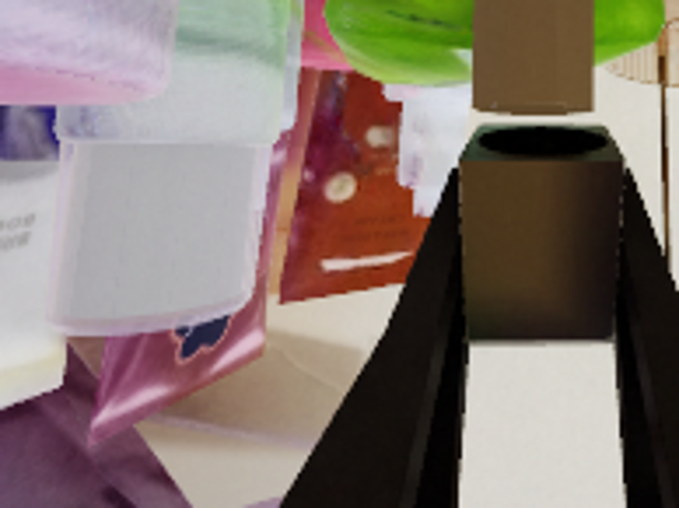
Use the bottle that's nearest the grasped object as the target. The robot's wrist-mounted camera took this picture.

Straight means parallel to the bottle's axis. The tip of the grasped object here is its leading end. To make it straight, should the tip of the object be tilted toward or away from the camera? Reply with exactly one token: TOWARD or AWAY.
AWAY
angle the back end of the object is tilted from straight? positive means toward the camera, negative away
-16°
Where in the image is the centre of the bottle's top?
(534, 110)
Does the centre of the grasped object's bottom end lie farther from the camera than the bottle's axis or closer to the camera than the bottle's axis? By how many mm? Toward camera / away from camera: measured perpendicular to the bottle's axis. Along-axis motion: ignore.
Unclear from this view: probably between 13 mm closer and 13 mm farther. I'd look again from closer, or from another side.
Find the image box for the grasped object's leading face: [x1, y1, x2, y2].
[456, 123, 627, 161]
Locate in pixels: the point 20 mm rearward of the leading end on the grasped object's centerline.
(541, 240)
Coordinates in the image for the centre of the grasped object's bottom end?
(542, 139)
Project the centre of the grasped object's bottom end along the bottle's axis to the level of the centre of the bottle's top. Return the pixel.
(542, 112)
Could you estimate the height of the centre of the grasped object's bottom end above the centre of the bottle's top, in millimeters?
5
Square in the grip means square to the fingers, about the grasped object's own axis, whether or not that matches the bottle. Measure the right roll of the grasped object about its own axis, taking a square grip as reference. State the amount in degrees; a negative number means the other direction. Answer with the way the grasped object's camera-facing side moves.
0
